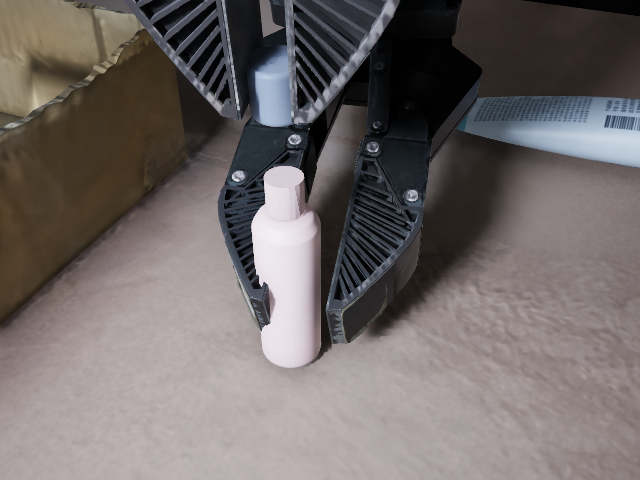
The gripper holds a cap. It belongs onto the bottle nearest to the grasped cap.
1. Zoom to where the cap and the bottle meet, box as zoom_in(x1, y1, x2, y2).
zoom_in(130, 30, 350, 250)
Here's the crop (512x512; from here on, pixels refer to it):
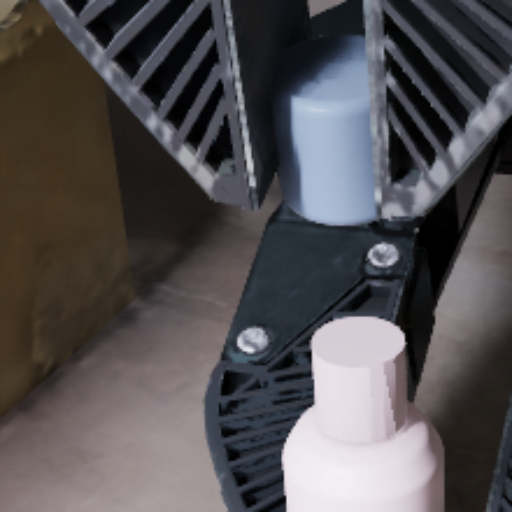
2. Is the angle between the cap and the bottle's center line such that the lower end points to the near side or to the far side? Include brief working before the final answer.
If it were straight, the cap would be seen about 63° from end-on
It's seen about 55° from end-on
Its upper end leans 63 - 55 = 8° to the near side, so its lower end points to the far side
So: far side
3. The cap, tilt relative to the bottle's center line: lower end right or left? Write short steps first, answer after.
Lower end at [349, 188]
10 mm back along its center line: [341, 109]
If it were straight, that would be at [345, 103]
The difference has a component of 4.4 px left
At about 9.38 px/mm, that's 4.4 / 9.38 = 0.5 mm
Its upper end leans asin(0.5 / 10) = 3° that way, so its lower end points right
So: right
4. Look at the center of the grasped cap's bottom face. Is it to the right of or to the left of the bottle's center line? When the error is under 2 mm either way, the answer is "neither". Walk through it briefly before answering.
Lower end at [349, 188], bottle at [358, 341]
Gap along the axis ≈ 21.7 mm
Pushed straight on, it lands at [356, 352]
Its miss has a component of 2.5 px left
Scale that way ≈ 8.27 px/mm
Offset = 2.5 / 8.27 = 0.3 mm
So: neither
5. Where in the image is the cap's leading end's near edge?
[351, 229]
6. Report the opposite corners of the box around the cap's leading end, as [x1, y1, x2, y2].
[281, 149, 417, 229]
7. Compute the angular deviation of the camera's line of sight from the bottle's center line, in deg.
58
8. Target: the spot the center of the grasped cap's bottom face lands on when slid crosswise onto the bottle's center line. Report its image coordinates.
[351, 177]
